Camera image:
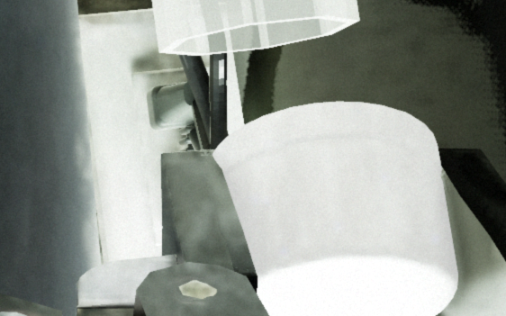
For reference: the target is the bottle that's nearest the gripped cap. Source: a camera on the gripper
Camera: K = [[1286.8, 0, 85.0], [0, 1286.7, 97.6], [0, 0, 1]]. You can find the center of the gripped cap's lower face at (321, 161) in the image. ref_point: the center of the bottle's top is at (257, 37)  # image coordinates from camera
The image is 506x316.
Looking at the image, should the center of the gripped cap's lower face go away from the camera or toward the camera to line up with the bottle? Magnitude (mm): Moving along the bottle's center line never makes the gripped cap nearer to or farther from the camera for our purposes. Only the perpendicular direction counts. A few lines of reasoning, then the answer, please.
Leading end at (321, 161), bottle at (257, 37)
Gap along the axis ≈ 15.2 mm
Pushed straight on, it lands at (303, 45)
Its miss has a component of 15.4 px away from the camera
Scale that way ≈ 1.01 px/mm
Offset = 15.4 / 1.01 = 15.2 mm
Answer: 15.2 mm toward
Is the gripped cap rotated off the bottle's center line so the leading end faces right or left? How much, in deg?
1° right
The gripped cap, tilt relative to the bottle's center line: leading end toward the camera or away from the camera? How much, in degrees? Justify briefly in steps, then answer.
If it were straight, the gripped cap would be seen about 88° from end-on
It's seen about 61° from end-on
Its rear end leans 88 - 61 = 27° toward the camera, so its leading end points away from the camera
Answer: 27° away
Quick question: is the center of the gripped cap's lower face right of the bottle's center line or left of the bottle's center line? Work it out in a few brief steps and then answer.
Leading end at (321, 161), bottle at (257, 37)
Gap along the axis ≈ 15.2 mm
Pushed straight on, it lands at (303, 45)
Its miss has a component of 44.2 px right
Scale that way ≈ 8.12 px/mm
Offset = 44.2 / 8.12 = 5.4 mm
Answer: right
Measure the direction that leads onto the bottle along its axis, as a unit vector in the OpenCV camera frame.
[-0.13, -0.99, 0.10]
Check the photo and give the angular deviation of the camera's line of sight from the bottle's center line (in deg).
82
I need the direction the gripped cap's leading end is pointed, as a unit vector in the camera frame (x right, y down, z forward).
[-0.02, -0.84, 0.54]
